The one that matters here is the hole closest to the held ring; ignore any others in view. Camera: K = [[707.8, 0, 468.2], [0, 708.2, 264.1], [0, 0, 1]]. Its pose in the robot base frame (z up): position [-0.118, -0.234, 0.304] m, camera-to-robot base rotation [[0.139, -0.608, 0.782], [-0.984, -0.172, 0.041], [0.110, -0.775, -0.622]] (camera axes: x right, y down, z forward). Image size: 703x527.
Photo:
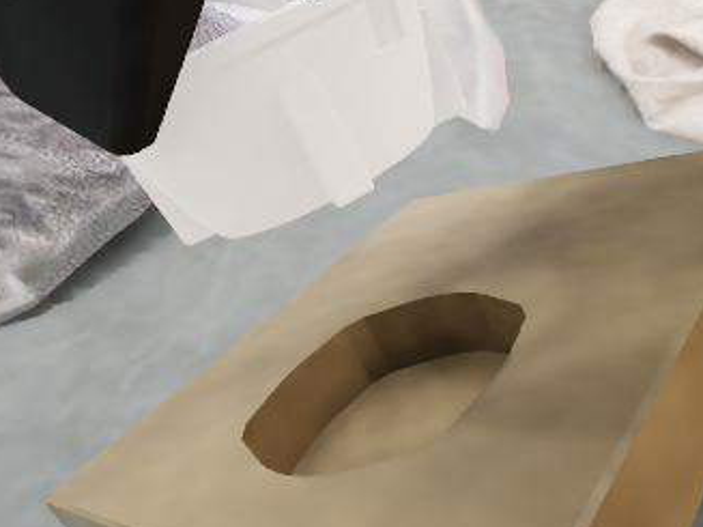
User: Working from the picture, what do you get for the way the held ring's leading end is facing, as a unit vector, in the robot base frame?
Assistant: [-0.16, -0.54, -0.83]
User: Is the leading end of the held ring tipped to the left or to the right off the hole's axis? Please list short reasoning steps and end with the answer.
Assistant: Leading end at (327, 175)
10 mm back along its center line: (283, 96)
If it were straight, that would be at (286, 95)
The difference has a component of 3.5 px to the left
At about 9.08 px/mm, that's 3.5 / 9.08 = 0.4 mm
Its tail end leans asin(0.4 / 10) = 2° that way, so its leading end points to the right
So: Right
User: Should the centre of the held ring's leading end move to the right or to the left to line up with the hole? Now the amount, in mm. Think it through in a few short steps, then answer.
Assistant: Leading end at (327, 175), hole at (382, 371)
Gap along the axis ≈ 24.7 mm
Pushed straight in, it lands at (414, 347)
Its miss has a component of 39.1 px to the right
Scale that way ≈ 7.94 px/mm
Offset = 39.1 / 7.94 = 4.9 mm
So: Left, 4.9 mm
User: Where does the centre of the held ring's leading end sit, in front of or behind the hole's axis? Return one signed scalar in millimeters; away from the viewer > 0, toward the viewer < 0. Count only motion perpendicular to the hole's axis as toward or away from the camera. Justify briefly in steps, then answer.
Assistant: Leading end at (327, 175), hole at (382, 371)
Gap along the axis ≈ 24.7 mm
Pushed straight in, it lands at (414, 347)
Its miss has a component of 6.5 px away from the viewer
Scale that way ≈ 3.46 px/mm
Offset = 6.5 / 3.46 = 1.9 mm
So: 1.9
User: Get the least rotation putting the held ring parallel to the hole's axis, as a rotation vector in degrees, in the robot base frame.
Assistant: [2, 0, -1]
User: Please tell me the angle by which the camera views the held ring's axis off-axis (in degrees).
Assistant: 80 degrees
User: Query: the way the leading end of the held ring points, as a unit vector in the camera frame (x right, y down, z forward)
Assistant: [0.42, 0.83, 0.37]
